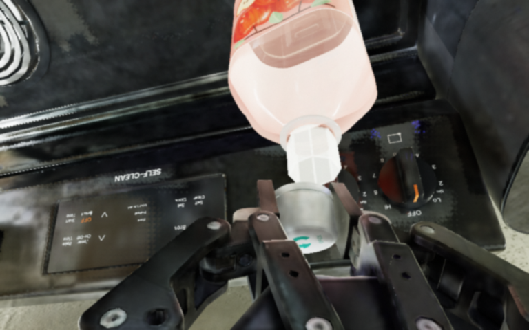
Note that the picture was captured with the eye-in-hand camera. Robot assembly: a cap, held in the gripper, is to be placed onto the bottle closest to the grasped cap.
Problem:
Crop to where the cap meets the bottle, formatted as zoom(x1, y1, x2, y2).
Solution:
zoom(230, 140, 360, 270)
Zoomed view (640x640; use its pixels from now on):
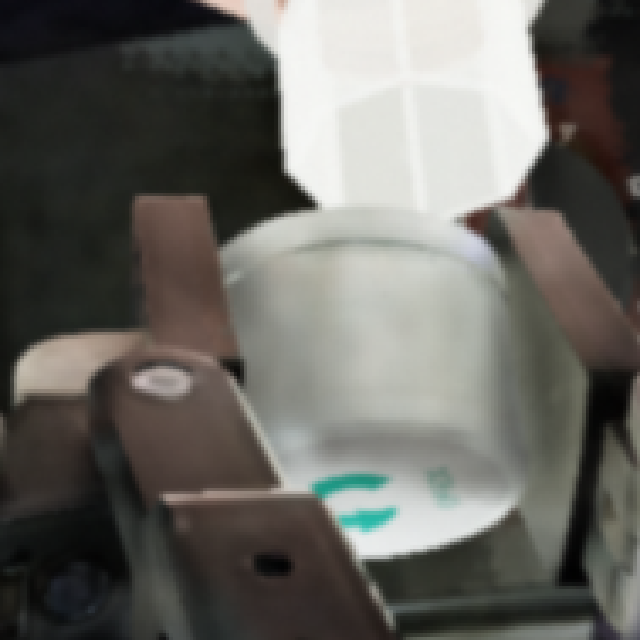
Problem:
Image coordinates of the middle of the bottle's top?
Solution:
(413, 155)
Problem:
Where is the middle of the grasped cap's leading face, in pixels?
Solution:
(348, 288)
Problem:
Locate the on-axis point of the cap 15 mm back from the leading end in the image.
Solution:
(362, 421)
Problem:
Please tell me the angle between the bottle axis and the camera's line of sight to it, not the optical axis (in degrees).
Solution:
53.6°
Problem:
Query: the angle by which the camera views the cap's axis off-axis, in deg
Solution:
58.7°
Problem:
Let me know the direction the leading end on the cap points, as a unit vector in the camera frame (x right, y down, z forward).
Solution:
[-0.02, -0.79, 0.61]
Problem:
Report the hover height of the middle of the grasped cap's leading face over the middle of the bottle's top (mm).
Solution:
9.1 mm
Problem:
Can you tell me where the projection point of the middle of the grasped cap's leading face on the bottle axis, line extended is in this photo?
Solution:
(423, 230)
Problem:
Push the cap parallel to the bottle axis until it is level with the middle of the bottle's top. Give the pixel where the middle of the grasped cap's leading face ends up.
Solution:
(341, 215)
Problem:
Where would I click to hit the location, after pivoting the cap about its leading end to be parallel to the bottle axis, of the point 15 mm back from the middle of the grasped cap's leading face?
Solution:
(360, 420)
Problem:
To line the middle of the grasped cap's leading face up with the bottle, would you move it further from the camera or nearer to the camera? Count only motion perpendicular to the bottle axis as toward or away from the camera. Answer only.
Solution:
Nearer
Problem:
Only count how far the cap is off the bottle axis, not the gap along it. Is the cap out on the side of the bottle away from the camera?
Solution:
Yes
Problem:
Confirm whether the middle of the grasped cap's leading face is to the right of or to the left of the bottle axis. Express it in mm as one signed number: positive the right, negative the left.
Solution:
-8.0
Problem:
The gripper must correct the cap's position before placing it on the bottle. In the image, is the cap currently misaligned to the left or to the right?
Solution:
To the left
